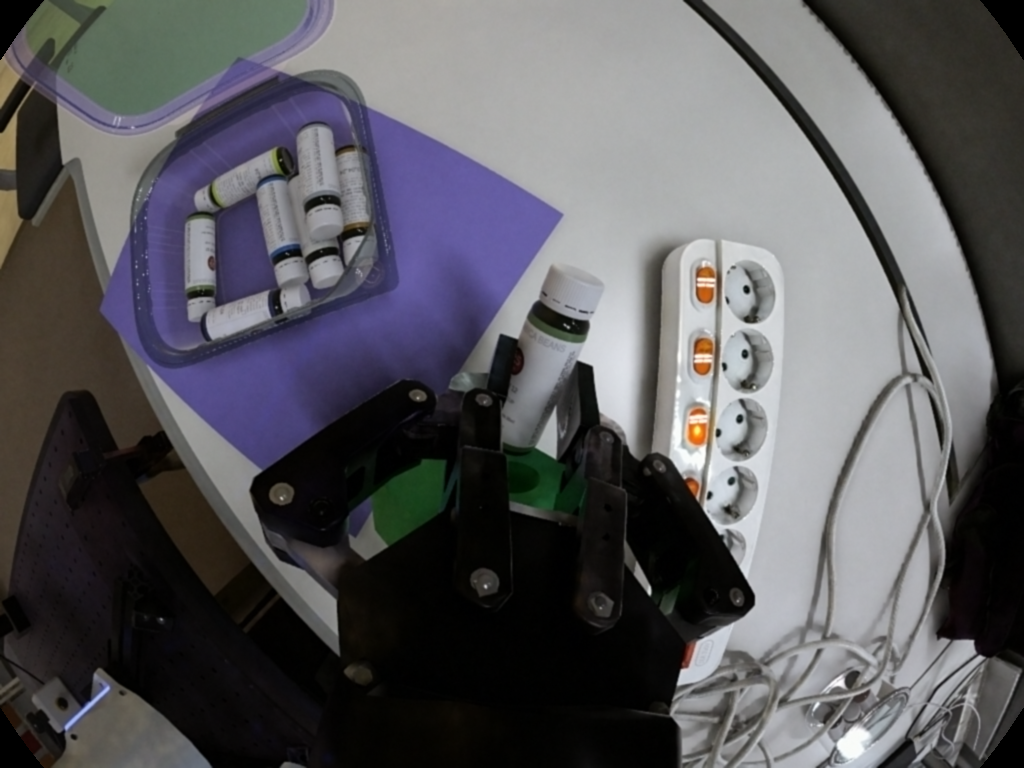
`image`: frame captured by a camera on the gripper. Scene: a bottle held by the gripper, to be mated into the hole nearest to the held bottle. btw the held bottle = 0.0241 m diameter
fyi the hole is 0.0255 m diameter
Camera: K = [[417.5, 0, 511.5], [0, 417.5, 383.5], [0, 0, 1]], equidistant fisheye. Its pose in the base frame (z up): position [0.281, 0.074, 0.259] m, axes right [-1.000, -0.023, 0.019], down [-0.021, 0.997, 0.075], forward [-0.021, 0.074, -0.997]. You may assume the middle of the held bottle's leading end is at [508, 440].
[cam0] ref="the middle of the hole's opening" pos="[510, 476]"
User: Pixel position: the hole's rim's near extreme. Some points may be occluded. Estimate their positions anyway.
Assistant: [509, 493]
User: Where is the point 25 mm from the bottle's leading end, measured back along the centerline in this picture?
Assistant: [528, 395]
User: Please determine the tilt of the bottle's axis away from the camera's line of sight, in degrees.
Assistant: 54.2
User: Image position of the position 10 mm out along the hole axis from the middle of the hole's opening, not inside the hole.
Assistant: [512, 456]
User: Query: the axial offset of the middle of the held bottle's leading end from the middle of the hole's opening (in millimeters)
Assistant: 11.6
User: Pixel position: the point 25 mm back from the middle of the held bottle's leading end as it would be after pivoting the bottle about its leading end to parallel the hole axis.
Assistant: [513, 387]
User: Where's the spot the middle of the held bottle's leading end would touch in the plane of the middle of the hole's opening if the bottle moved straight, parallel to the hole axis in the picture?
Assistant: [506, 463]
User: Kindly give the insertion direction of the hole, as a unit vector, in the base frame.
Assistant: [0.05, 0.96, -0.28]
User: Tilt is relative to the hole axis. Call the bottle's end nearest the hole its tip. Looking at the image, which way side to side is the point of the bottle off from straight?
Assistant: Left
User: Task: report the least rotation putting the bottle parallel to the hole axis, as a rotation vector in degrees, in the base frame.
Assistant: [10, 4, 14]
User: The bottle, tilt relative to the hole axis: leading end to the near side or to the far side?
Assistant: Far side
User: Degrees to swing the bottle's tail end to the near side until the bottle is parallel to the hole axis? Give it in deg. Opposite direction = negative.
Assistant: -9.1
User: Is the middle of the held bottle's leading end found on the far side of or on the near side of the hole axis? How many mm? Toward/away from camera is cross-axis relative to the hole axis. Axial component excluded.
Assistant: 10.8 mm to the far side
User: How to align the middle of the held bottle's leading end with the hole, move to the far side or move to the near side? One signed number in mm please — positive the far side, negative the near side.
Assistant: -10.8
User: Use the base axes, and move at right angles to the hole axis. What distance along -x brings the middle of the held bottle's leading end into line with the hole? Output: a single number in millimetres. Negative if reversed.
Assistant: +1.7
